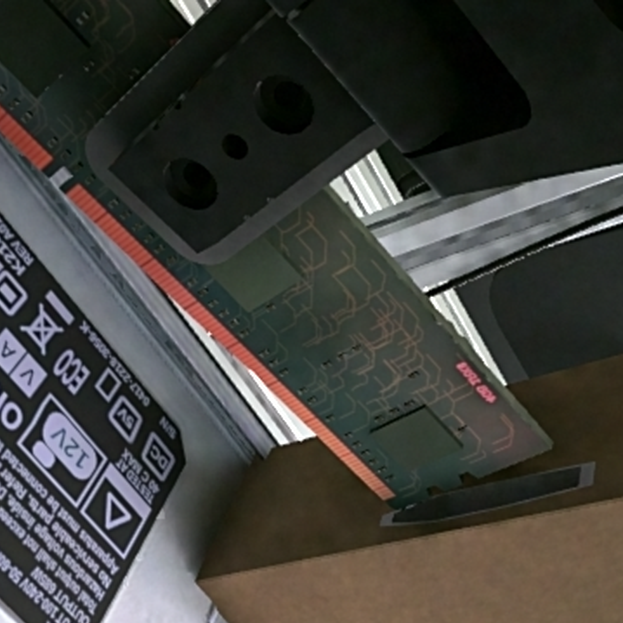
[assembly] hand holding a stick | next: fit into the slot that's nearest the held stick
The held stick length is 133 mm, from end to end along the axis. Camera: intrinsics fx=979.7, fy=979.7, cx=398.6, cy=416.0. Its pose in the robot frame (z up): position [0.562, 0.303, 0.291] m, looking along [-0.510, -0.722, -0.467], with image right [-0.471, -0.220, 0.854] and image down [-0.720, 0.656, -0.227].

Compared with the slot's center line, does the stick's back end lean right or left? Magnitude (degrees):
left, 9.7°
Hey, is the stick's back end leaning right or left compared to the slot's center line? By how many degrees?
left, 9.7°
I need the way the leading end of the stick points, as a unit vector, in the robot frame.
[-0.98, -0.02, 0.18]
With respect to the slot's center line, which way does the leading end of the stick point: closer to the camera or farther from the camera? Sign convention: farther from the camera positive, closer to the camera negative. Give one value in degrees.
-4.3
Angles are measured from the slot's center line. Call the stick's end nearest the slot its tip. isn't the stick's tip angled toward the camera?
yes
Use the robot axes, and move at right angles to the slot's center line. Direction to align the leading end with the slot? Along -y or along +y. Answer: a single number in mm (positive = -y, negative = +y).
0
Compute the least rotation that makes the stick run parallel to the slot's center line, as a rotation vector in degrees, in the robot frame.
[0, -10, -1]
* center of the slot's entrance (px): (481, 498)
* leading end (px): (470, 479)
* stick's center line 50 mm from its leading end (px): (250, 247)
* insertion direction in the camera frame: [0.47, 0.72, 0.51]
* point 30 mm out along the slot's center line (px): (392, 356)
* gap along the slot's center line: 4 mm
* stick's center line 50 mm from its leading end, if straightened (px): (304, 216)
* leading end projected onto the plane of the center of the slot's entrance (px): (481, 497)
